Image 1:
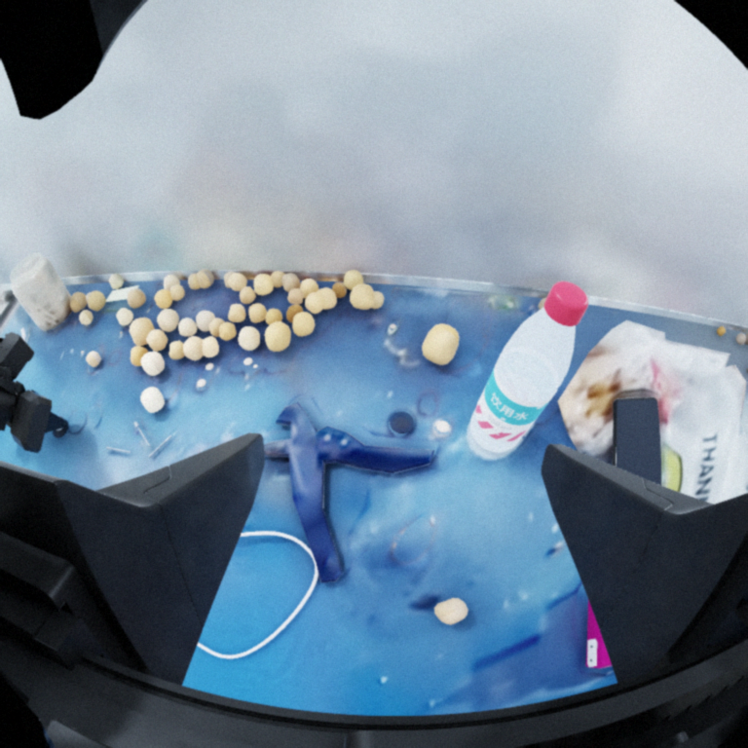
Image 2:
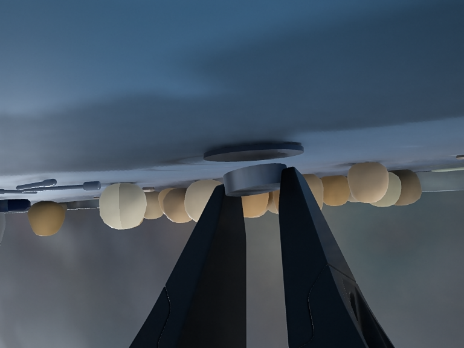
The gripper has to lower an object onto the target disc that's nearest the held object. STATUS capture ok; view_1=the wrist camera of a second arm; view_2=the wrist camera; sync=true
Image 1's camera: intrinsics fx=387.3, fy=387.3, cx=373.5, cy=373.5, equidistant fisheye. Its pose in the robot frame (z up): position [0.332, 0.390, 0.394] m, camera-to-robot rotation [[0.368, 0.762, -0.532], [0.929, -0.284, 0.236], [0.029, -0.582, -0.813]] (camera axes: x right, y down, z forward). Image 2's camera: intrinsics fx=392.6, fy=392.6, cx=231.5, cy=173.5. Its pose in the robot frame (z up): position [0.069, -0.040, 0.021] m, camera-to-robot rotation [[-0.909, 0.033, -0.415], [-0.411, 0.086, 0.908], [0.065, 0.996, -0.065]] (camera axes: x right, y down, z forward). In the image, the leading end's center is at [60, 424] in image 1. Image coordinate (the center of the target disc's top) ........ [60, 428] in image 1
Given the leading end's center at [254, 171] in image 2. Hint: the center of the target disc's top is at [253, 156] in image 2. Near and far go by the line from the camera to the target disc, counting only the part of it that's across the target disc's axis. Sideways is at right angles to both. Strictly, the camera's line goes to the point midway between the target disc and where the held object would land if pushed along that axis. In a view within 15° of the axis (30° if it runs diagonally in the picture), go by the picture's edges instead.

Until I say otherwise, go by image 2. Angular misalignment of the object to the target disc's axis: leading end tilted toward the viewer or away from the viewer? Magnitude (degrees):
Away, 7 degrees
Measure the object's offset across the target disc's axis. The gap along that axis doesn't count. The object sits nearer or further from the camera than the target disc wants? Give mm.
Further, 4.7 mm.
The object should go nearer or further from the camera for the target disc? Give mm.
Nearer, 4.7 mm.
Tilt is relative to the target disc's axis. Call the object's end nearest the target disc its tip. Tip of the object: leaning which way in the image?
Left
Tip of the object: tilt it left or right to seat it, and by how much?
Right by 6°
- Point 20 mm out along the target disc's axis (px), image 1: [52, 420]
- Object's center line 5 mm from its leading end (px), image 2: [257, 187]
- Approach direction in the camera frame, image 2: [-0.07, -1.00, 0.06]
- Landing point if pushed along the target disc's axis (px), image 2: [253, 157]
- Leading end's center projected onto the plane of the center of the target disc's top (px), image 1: [62, 425]
